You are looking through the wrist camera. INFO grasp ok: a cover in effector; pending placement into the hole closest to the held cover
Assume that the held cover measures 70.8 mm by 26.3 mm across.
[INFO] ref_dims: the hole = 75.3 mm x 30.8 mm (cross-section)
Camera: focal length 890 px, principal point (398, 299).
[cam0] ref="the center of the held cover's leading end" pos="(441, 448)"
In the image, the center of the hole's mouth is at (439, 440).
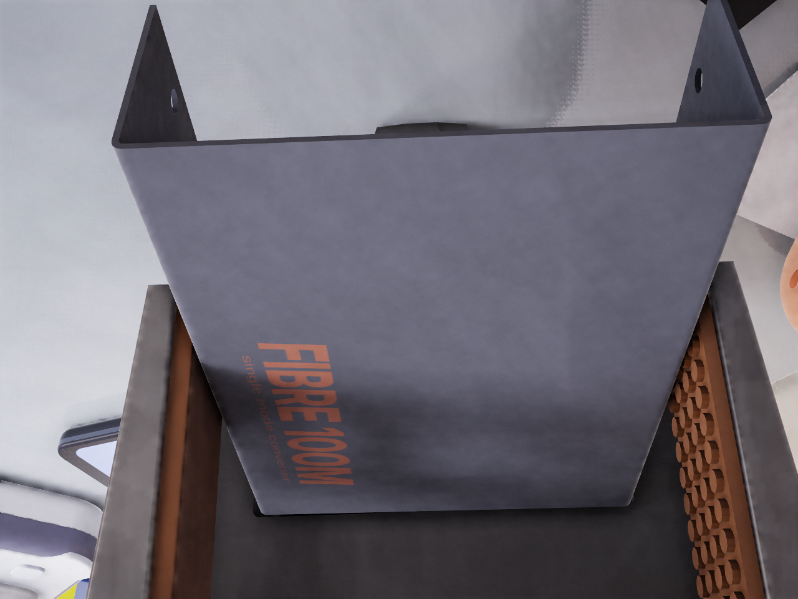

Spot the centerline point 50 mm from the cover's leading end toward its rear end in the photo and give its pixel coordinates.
(438, 294)
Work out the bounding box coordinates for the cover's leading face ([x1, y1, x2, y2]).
[259, 387, 631, 515]
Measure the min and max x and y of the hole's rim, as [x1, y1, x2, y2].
[252, 369, 635, 517]
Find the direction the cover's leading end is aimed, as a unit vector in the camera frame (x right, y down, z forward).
[0.05, 0.61, 0.79]
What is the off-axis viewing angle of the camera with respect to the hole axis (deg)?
27.1°
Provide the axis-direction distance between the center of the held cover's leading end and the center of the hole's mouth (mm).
5 mm
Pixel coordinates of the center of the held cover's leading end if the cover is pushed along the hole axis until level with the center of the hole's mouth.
(441, 460)
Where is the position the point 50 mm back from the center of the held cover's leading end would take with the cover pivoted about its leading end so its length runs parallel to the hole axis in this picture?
(443, 301)
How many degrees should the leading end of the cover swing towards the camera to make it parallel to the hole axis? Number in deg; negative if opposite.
-1.4
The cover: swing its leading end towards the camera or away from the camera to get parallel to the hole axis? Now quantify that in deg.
away, 1.4°
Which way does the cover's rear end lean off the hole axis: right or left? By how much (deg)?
left, 0.9°
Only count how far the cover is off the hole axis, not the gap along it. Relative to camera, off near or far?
Near
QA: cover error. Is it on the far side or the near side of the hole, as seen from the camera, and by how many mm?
Near side, 4 mm
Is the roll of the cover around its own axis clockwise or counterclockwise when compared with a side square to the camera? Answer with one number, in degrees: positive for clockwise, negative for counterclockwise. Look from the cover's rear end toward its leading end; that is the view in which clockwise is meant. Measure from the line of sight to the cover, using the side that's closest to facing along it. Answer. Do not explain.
-0.9
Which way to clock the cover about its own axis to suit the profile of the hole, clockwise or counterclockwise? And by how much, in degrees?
counterclockwise, 1.1°
